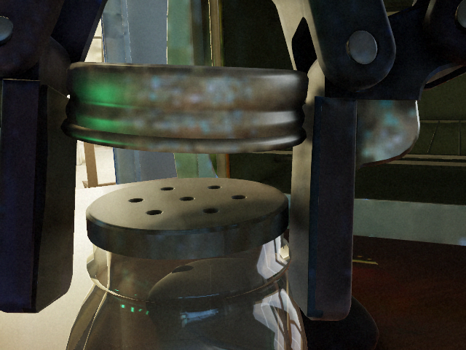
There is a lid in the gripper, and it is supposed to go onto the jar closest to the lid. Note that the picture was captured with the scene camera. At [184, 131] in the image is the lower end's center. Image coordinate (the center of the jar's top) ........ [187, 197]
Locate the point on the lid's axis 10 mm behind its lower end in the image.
[185, 78]

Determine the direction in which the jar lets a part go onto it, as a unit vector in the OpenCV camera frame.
[0.05, 0.98, 0.20]

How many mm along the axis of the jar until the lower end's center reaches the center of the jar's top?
14.2 mm

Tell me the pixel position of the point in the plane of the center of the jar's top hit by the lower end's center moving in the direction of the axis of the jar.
[189, 203]

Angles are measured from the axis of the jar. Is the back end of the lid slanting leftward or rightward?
It slants rightward.

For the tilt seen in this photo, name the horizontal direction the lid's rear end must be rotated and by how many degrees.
Left, 5°

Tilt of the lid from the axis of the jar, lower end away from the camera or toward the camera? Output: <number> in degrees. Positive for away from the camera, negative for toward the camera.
1

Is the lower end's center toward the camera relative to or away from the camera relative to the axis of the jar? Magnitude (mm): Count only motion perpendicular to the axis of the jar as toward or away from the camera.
toward, 4.7 mm
